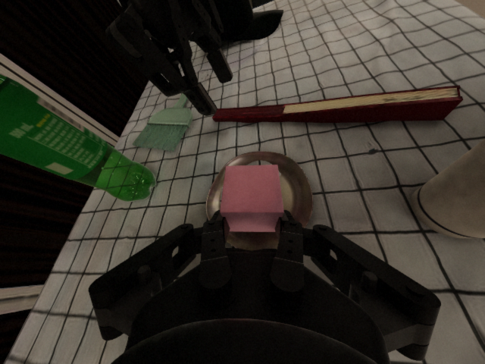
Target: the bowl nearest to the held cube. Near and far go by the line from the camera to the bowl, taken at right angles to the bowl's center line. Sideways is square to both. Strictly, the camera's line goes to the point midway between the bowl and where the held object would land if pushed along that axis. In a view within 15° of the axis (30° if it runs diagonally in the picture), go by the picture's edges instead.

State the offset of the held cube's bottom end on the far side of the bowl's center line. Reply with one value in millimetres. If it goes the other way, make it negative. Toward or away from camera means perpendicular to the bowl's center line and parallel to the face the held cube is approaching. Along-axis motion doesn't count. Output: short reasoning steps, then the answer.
Lower end at x=252, y=210, bowl at x=254, y=193
Gap along the axis ≈ 13.7 mm
Pushed straight in, it lands at x=254, y=213
Its miss has a component of 16.8 px nearer to the camera
Scale that way ≈ 0.74 px/mm
Offset = 16.8 / 0.74 = 22.7 mm
Answer: -22.7

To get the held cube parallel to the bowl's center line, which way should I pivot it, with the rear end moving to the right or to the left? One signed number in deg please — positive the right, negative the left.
-14

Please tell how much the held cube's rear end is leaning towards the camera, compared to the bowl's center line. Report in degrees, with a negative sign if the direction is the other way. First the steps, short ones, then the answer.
Lower end at x=252, y=210
50 mm back along its center line: x=251, y=185
If it were straight, that would be at x=240, y=193
The difference has a component of 1.6 px further from the camera
At about 1.02 px/mm, that's 1.6 / 1.02 = 1.6 mm
Its rear end leans asin(1.6 / 50) = 2° that way, so its lower end points nearer to the camera
Answer: -2

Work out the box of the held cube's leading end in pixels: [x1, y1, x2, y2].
[228, 191, 276, 232]

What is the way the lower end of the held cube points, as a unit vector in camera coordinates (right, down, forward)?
[0.06, 0.58, 0.81]

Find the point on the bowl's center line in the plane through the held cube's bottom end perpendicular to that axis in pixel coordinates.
x=251, y=189
